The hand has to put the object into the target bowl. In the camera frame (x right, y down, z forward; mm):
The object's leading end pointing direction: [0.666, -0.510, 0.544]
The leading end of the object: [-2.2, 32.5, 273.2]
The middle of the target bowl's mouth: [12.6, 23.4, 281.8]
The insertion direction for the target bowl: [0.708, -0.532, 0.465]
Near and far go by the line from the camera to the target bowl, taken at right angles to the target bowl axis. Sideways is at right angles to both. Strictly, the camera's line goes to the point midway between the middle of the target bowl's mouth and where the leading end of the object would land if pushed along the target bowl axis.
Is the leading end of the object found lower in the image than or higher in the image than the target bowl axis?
higher

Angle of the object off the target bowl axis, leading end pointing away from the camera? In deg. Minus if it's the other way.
5

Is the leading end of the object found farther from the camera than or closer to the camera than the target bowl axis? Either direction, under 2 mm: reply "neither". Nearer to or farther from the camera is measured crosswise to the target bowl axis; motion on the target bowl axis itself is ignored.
neither
